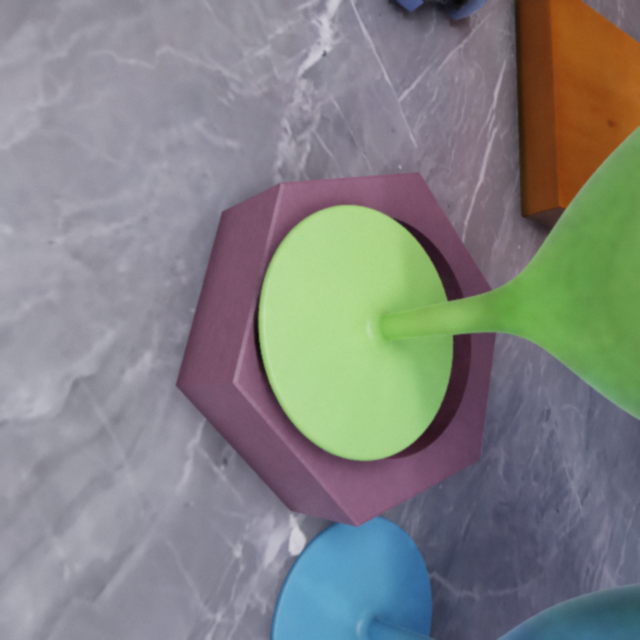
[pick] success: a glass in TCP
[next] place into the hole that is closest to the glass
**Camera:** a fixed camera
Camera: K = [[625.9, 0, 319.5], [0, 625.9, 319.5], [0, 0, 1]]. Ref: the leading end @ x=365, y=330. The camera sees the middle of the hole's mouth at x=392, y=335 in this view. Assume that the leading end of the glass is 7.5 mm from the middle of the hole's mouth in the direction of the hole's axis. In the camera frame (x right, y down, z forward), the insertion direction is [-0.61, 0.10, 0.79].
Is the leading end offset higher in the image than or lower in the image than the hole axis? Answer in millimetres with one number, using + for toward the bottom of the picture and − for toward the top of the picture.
-2.4
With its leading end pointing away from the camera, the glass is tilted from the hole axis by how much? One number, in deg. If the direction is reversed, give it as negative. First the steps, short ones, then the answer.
If it were straight, the glass would be seen about 42° from end-on
It's seen about 43° from end-on
Its rear end leans 43 - 42 = 1° further from the camera, so its leading end points nearer to the camera
So: -1
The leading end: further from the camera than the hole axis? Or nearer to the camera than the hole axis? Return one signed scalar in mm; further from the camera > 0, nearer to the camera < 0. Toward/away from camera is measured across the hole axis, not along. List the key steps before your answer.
Leading end at x=365, y=330, hole at x=392, y=335
Gap along the axis ≈ 7.5 mm
Pushed straight in, it lands at x=348, y=332
Its miss has a component of 42.6 px nearer to the camera
Scale that way ≈ 2.36 px/mm
Offset = 42.6 / 2.36 = 18.1 mm
So: -18.1
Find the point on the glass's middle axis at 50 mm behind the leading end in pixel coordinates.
x=508, y=309
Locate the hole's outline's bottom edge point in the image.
x=407, y=456
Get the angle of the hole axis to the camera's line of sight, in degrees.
44°
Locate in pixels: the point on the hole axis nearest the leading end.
x=408, y=333
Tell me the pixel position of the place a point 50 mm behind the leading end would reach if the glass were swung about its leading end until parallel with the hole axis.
x=507, y=311
